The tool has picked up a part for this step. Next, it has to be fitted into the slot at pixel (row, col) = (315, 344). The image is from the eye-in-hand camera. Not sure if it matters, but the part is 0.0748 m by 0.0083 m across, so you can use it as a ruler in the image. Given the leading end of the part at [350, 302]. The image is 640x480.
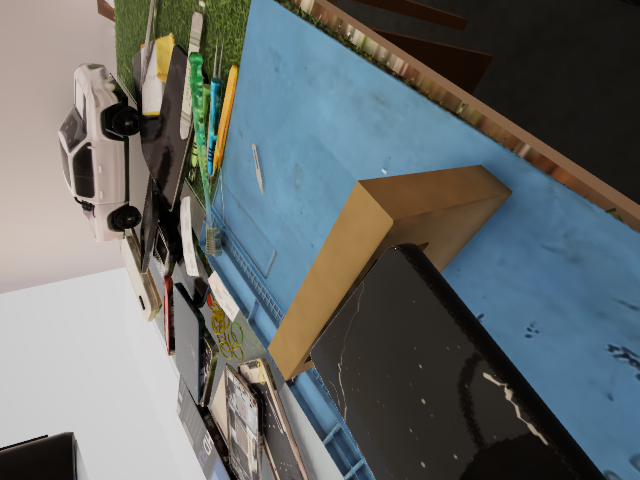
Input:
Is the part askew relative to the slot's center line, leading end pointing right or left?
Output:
right
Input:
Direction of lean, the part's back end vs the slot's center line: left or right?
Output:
left
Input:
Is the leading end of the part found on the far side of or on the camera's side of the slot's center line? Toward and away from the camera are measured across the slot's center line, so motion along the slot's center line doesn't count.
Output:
camera's side
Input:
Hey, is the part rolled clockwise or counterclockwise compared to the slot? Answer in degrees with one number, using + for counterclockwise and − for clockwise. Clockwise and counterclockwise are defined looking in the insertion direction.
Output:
0.7
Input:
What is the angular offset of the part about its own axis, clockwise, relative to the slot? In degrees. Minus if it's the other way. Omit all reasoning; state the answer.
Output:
-0.7
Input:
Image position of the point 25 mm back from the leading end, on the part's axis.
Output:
[389, 364]
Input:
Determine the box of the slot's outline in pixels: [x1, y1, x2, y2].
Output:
[303, 251, 398, 364]
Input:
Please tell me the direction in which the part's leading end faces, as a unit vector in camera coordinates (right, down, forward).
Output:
[-0.49, -0.74, 0.46]
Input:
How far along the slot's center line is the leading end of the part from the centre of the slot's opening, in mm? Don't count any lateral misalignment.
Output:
4 mm
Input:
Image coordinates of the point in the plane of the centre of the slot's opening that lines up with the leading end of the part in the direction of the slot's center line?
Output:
[344, 294]
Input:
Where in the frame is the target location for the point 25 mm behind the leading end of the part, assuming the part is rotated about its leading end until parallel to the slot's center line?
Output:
[393, 361]
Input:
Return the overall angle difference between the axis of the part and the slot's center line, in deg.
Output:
3.4
